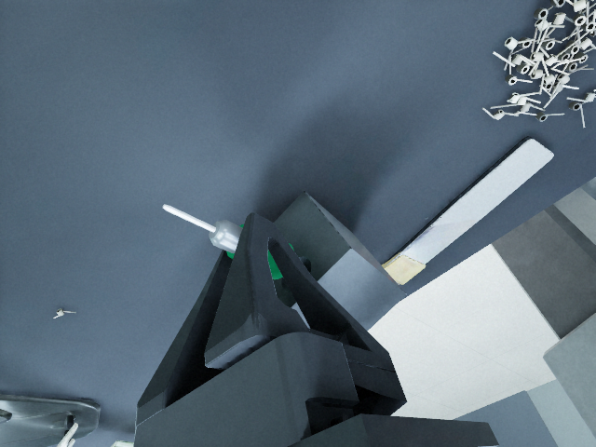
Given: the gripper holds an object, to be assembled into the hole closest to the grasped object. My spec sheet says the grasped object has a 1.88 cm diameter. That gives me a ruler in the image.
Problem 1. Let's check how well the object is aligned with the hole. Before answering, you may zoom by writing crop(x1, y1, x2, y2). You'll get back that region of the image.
crop(140, 110, 370, 340)
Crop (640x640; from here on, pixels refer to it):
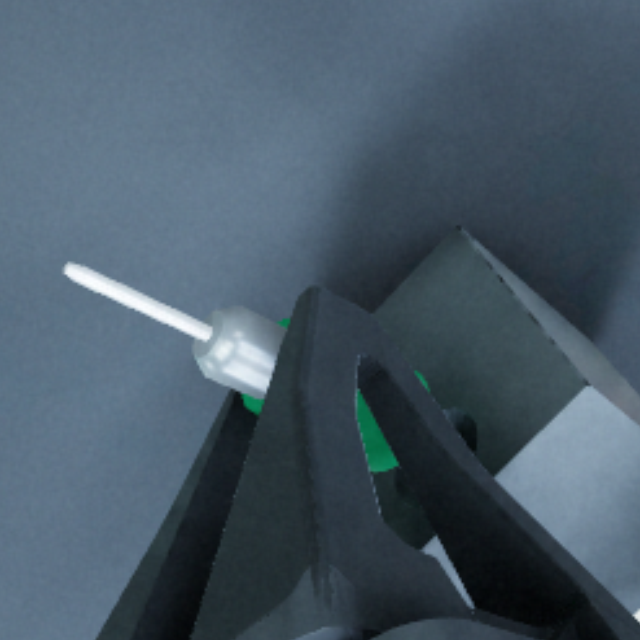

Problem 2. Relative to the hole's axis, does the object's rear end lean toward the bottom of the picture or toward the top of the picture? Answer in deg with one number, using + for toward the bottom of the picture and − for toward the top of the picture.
7

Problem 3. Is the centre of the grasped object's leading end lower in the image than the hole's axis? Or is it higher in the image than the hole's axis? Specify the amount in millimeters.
1.4 mm higher

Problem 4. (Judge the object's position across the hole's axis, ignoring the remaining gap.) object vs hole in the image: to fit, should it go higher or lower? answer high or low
low

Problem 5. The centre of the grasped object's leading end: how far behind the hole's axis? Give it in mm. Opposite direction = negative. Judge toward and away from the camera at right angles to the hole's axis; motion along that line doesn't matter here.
2.3

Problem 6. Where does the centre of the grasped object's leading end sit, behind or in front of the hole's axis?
behind
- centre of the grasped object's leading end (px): (397, 422)
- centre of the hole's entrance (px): (435, 457)
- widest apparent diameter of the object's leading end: 110 px
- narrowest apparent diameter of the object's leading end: 64 px
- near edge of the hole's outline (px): (464, 477)
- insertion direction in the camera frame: [0.66, 0.52, 0.55]
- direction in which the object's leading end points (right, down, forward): [0.71, 0.41, 0.58]
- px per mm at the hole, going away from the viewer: 3.5
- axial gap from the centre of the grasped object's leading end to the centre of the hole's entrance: 9.4 mm
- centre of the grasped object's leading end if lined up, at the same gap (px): (399, 433)
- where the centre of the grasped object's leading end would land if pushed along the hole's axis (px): (432, 446)
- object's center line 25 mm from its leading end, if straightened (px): (290, 350)
